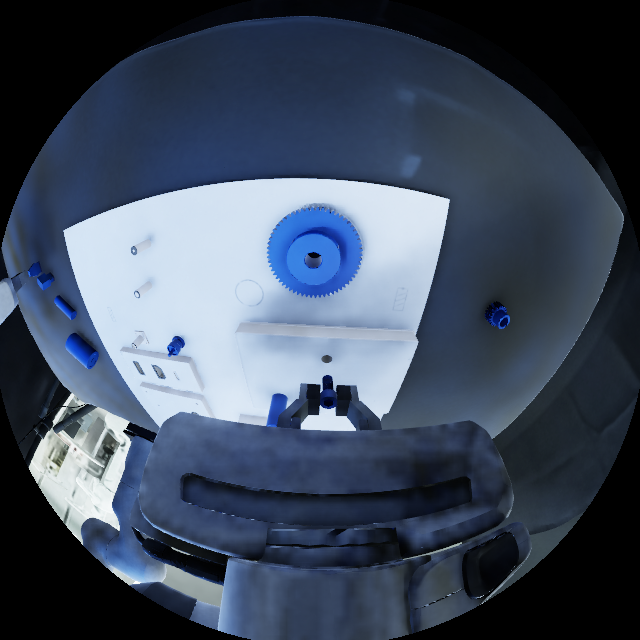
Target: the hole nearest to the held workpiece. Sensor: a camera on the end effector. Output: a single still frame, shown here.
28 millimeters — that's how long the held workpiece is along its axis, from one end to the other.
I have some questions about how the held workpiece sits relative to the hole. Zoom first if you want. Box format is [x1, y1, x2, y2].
[280, 330, 380, 430]
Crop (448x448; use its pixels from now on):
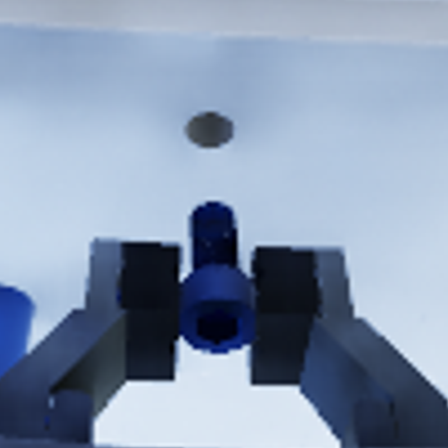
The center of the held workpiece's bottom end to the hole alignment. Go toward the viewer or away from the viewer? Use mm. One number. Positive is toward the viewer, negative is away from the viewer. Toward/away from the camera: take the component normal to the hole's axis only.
7.2
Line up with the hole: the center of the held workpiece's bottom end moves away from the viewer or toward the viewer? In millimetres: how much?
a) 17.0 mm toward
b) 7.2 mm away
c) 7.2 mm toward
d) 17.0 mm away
c
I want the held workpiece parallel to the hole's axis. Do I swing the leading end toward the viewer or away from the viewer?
Toward
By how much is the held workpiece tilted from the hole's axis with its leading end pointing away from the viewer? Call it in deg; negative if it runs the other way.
10
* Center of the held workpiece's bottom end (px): (212, 217)
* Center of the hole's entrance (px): (209, 131)
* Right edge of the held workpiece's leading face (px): (236, 216)
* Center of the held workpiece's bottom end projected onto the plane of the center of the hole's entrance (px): (212, 158)
